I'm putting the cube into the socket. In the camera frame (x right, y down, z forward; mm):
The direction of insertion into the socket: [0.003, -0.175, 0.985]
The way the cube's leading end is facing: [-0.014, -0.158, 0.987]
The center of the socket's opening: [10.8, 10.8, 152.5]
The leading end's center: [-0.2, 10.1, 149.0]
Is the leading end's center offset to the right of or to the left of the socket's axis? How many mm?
11 mm left

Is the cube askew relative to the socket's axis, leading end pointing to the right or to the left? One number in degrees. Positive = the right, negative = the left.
-1

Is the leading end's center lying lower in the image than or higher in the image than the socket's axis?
Higher

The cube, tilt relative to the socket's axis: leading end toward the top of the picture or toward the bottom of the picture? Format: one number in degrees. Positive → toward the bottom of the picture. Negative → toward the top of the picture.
1
